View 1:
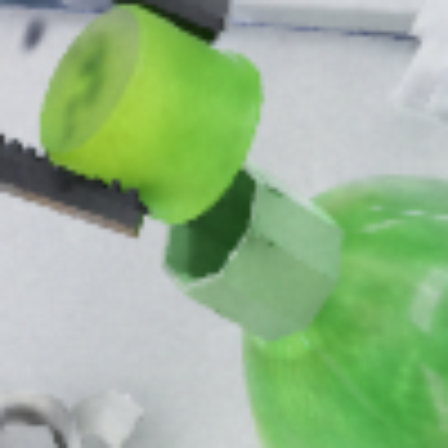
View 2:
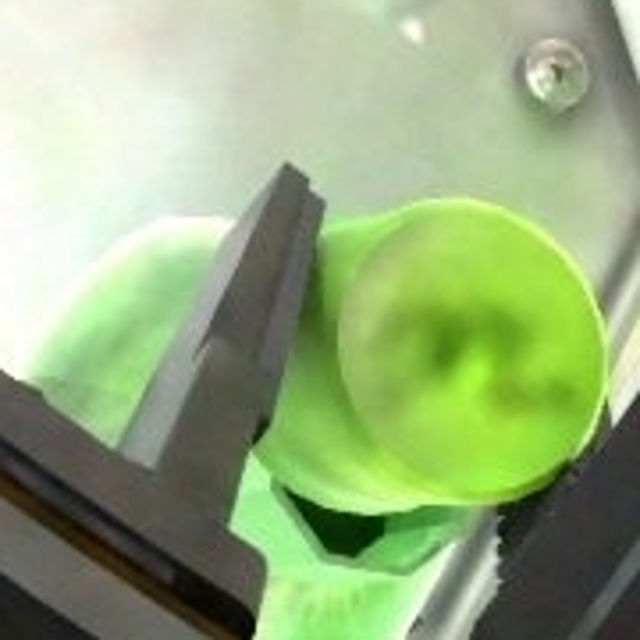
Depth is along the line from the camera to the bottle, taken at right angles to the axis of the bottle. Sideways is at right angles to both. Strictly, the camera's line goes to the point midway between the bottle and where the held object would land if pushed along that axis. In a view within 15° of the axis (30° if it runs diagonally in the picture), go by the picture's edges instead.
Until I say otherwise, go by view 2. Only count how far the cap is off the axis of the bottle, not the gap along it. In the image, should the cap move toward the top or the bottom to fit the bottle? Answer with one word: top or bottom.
bottom

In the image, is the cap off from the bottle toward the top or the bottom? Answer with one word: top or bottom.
top

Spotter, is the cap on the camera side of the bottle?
Yes
